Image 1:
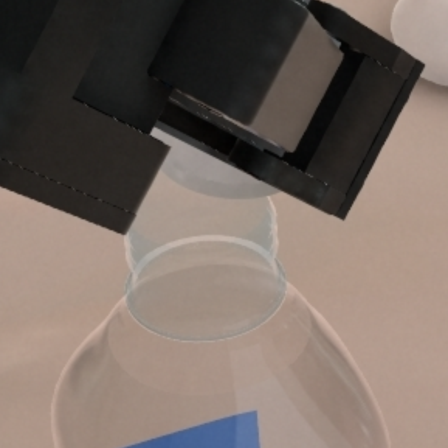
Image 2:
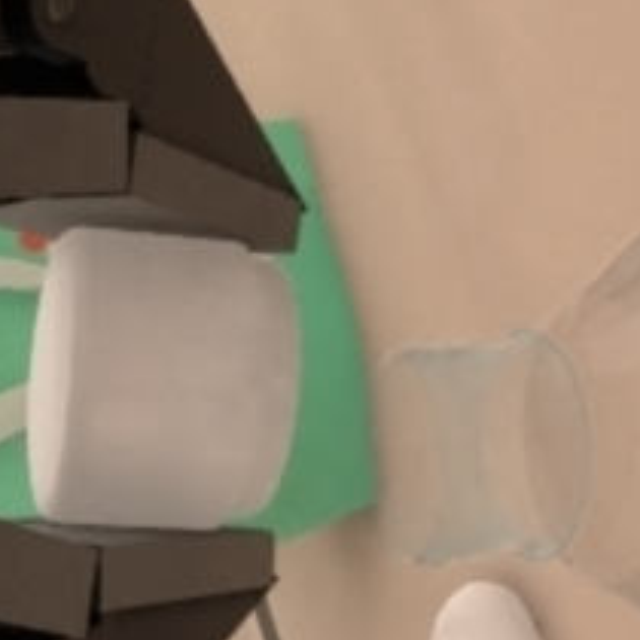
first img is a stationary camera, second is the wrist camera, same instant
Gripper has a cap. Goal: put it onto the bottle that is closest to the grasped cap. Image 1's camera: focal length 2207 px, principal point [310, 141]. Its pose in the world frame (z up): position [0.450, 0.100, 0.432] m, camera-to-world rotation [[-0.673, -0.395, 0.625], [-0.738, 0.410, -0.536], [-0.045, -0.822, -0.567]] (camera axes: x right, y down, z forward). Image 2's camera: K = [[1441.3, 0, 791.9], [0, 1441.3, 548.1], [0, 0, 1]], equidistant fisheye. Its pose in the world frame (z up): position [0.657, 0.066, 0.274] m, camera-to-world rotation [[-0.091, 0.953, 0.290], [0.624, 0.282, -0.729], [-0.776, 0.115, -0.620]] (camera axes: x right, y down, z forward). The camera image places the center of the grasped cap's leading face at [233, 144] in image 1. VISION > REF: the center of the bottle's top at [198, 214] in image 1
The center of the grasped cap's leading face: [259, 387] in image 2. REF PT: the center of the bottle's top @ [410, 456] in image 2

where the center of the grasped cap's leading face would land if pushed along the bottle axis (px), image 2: [406, 377]
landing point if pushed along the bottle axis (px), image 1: [240, 232]
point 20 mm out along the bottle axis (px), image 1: [190, 119]

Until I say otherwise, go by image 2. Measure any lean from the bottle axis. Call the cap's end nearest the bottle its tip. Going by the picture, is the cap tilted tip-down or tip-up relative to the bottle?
tip-down

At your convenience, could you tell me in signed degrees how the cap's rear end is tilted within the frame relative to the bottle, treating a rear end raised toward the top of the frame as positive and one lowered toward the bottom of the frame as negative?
+8°
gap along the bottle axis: 18.5 mm
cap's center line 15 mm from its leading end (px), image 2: [131, 378]
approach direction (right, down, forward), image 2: [0.78, -0.12, 0.62]

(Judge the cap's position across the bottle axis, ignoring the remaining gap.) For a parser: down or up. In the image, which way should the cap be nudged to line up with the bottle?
down
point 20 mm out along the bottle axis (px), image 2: [251, 471]
